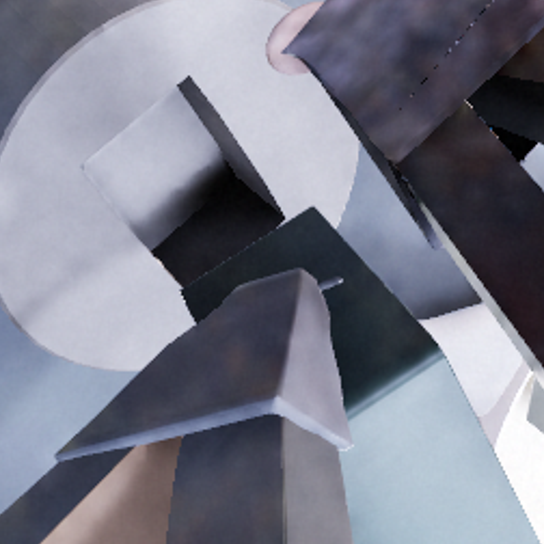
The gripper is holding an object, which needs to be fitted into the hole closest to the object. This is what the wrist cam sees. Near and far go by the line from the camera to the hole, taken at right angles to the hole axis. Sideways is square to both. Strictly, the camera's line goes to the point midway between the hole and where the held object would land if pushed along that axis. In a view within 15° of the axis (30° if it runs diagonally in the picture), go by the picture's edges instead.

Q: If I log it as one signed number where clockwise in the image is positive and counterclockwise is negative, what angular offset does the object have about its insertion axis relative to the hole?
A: 5.0°
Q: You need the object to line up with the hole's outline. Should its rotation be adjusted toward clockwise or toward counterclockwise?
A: It should be adjusted toward counterclockwise.
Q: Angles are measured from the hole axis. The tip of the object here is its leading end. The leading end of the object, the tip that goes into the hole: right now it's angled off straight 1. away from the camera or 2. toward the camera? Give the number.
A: 1
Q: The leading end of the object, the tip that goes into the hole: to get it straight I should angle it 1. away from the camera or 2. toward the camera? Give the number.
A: 2
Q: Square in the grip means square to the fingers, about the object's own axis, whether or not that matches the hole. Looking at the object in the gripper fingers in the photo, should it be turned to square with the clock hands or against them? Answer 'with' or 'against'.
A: against
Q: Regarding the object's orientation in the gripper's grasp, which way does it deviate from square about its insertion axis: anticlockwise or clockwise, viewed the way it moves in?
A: Clockwise
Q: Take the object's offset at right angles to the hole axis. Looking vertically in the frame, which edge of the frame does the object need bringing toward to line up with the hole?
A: The top edge
